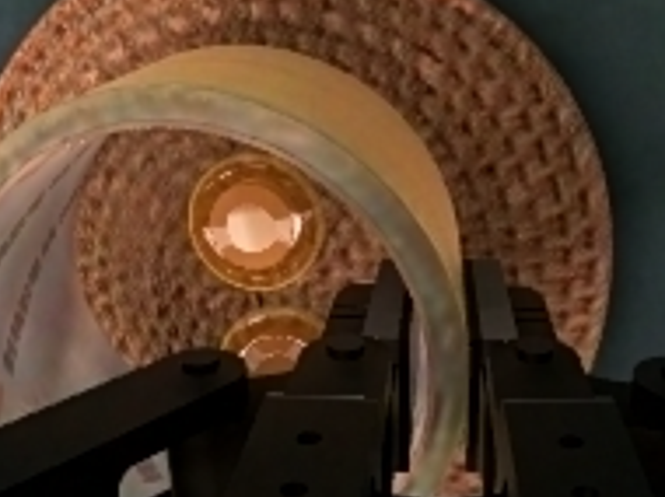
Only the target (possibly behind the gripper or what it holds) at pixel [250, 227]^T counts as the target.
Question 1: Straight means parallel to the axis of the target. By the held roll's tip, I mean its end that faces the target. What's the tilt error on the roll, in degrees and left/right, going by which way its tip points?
4° left
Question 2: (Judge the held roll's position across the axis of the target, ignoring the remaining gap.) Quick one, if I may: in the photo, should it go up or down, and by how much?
Up, 5.7 mm
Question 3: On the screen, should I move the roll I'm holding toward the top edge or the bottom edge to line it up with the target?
top
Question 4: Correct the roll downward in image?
No
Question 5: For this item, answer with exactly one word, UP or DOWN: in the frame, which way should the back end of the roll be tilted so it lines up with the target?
UP
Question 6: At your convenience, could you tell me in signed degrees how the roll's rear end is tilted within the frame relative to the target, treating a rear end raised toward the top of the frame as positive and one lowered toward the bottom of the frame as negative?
-3°
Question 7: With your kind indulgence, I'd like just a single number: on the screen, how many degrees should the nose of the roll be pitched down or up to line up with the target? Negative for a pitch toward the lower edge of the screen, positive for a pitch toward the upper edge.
-3°
